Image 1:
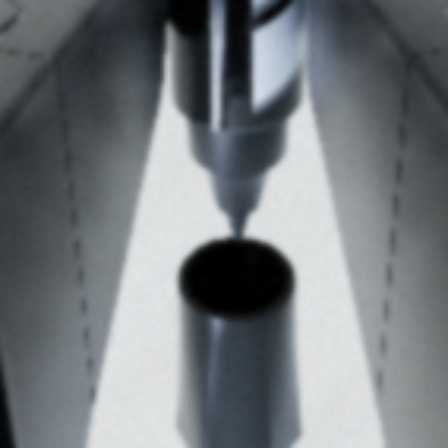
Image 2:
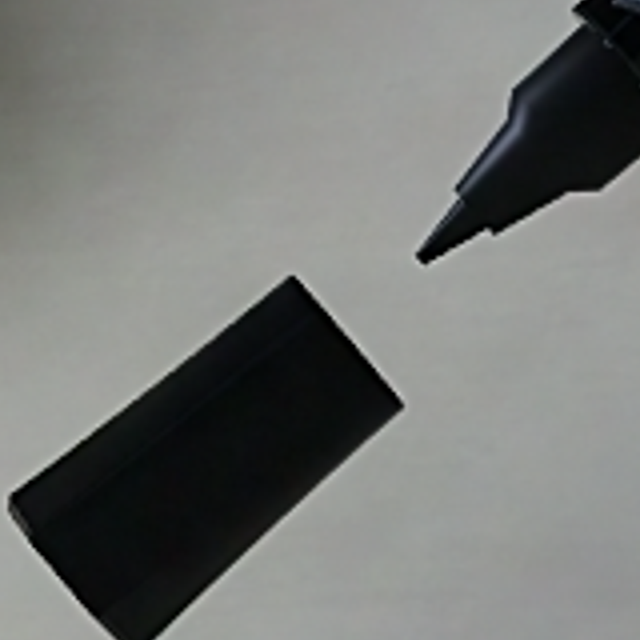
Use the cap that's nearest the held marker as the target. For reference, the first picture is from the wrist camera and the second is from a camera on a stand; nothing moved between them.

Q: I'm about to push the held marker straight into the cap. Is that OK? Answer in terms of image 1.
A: Yes. It's lined up and straight, so guide it straight in.
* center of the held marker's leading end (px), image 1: [238, 236]
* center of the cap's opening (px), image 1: [236, 277]
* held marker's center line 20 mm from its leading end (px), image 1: [237, 109]
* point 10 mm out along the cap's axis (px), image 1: [235, 219]
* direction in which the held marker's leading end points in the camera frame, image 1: [0.06, 0.74, 0.67]
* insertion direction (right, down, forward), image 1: [0.07, 0.76, 0.65]
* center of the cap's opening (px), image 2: [349, 340]
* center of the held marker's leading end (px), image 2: [419, 260]
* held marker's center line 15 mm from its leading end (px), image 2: [555, 140]
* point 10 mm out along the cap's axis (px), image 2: [440, 261]
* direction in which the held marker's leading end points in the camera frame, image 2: [-0.75, 0.66, 0.06]
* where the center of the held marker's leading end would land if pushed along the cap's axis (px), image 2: [339, 328]
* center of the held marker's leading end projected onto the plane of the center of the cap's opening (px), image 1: [238, 286]

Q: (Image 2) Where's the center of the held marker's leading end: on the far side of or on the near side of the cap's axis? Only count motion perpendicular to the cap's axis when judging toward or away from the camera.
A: near side
